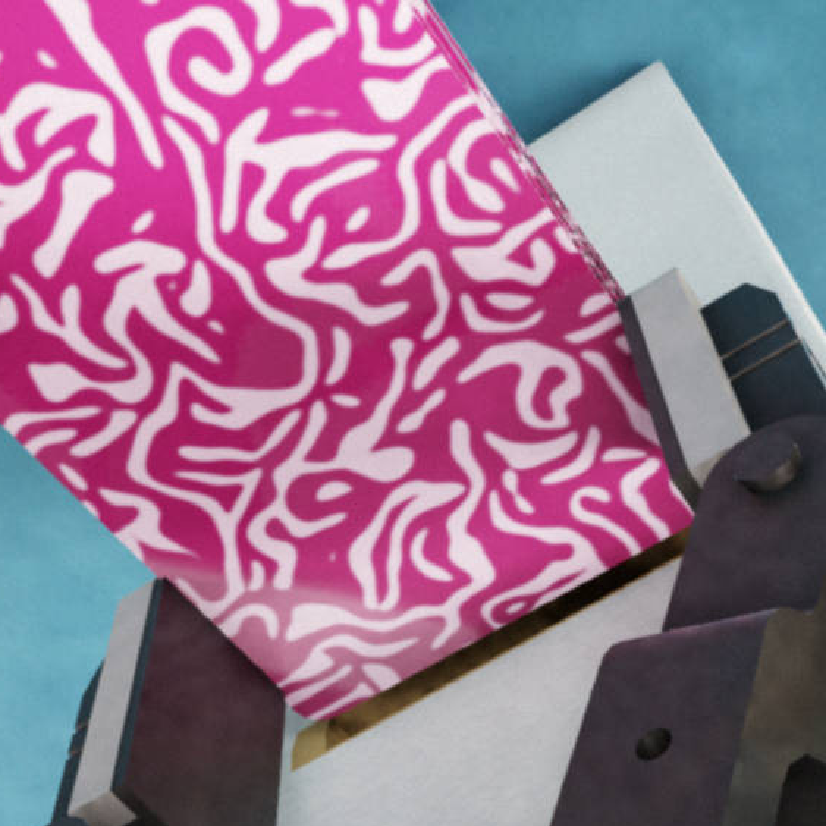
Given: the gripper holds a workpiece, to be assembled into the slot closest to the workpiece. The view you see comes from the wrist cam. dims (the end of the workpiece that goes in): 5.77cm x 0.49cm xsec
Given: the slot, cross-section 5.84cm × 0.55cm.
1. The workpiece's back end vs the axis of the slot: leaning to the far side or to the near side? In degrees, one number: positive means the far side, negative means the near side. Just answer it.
-4
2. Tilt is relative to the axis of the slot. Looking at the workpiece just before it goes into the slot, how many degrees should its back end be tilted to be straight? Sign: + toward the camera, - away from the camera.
-4°
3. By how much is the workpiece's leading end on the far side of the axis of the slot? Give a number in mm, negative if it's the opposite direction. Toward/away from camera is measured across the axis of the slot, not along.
+0.2
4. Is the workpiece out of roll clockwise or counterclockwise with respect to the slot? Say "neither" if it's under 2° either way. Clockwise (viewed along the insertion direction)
neither
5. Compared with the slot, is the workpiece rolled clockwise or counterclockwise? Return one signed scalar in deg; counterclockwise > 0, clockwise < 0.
-1
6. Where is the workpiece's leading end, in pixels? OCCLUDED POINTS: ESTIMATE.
(522, 605)
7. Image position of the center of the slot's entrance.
(532, 619)
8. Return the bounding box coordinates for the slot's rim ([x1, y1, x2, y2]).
[325, 479, 760, 750]
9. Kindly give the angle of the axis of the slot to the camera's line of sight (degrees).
55°
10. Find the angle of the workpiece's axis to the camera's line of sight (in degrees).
52°
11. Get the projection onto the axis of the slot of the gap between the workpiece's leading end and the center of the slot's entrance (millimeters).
2.3 mm
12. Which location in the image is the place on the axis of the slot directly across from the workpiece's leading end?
(521, 607)
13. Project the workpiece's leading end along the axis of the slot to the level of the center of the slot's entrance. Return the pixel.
(532, 618)
